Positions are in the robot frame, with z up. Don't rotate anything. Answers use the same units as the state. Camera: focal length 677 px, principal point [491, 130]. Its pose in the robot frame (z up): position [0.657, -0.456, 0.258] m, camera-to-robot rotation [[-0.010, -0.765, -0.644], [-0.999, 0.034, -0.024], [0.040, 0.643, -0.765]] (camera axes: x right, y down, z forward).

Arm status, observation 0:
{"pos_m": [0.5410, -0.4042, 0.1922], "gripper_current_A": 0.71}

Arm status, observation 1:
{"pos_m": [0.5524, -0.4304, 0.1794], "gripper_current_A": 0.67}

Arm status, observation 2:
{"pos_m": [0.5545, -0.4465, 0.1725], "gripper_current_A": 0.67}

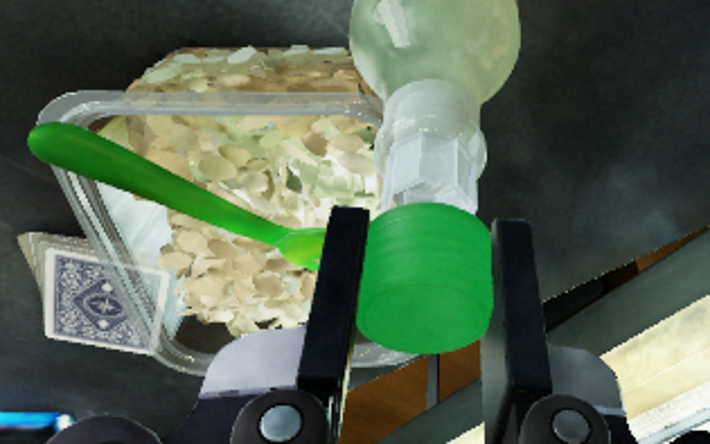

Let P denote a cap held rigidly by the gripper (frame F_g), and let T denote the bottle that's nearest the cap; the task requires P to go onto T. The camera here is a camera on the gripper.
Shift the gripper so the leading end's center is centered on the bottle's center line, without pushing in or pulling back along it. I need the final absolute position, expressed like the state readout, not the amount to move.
[0.5529, -0.4464, 0.1725]
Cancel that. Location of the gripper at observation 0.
[0.5410, -0.4042, 0.1922]
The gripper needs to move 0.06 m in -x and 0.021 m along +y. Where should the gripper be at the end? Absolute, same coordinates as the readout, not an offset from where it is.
[0.4945, -0.4255, 0.1725]
